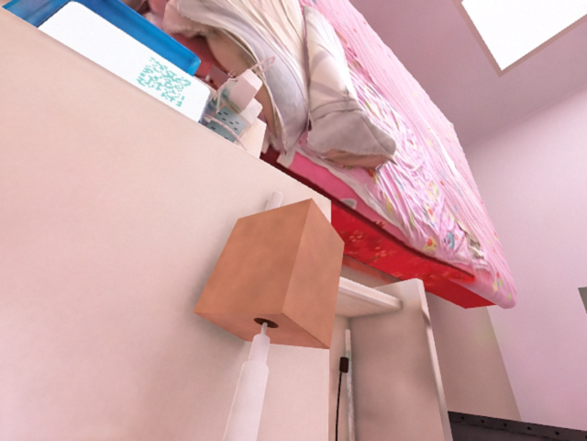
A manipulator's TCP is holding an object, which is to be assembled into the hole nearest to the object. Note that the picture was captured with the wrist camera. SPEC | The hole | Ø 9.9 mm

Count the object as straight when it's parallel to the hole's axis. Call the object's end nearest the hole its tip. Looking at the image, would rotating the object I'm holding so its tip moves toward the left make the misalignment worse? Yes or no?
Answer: Yes

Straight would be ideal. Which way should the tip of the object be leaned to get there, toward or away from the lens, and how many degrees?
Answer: Toward the lens, 20°

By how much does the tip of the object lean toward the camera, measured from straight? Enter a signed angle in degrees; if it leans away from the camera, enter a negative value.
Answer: -20°

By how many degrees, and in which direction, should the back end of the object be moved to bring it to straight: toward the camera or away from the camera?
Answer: 20°, away from the camera

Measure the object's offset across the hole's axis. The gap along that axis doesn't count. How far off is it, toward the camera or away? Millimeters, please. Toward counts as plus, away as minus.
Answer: +5 mm
